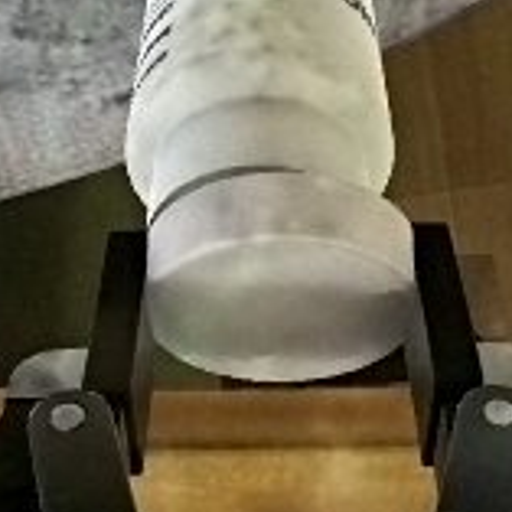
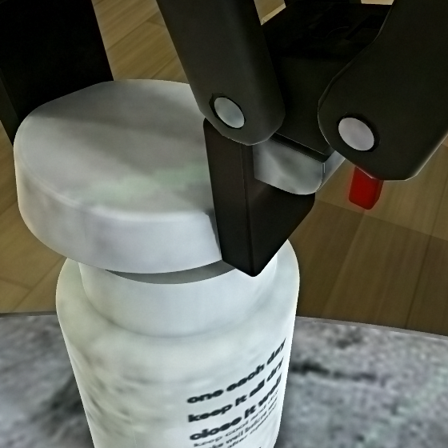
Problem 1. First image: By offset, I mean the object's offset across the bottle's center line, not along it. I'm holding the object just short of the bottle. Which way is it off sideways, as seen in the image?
Right.
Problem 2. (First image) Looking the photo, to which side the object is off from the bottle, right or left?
Right
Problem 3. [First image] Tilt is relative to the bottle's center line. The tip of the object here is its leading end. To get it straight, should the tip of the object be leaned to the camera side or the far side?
Lean it 8° to the far side.
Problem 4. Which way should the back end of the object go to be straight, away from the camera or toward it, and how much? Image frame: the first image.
Toward the camera, 8 degrees.
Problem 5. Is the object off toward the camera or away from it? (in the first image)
toward
